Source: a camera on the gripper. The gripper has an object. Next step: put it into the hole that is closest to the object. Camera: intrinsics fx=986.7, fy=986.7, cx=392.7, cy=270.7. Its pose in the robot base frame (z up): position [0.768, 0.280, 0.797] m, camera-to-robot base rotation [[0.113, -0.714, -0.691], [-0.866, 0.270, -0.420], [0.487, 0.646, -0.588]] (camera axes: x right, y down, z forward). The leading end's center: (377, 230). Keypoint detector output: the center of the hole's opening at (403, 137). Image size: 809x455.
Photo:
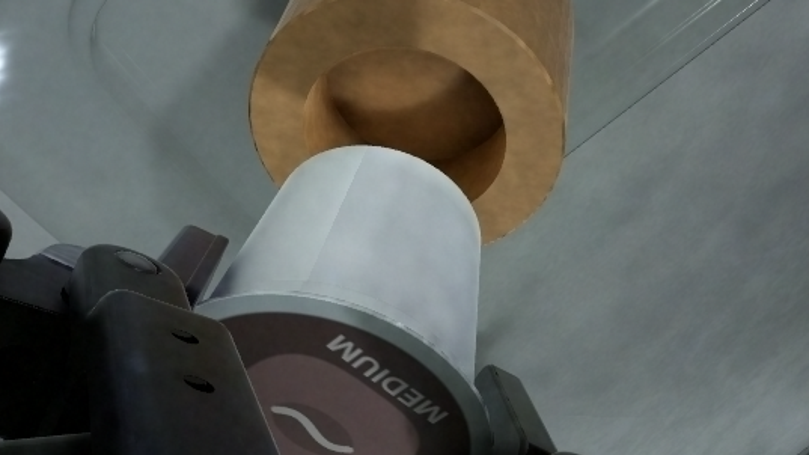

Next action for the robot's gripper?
Shift the object 4 mm further from the camera. Then slide it straight in.

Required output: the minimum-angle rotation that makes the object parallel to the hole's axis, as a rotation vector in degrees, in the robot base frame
[1, 0, 0]

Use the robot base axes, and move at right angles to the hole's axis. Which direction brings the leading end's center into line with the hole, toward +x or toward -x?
-x

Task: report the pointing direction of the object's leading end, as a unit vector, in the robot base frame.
[-0.01, -0.65, -0.76]
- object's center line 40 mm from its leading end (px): (320, 406)
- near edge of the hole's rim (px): (427, 51)
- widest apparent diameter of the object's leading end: 209 px
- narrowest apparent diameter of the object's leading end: 156 px
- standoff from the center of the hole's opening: 33 mm
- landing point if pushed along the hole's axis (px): (408, 124)
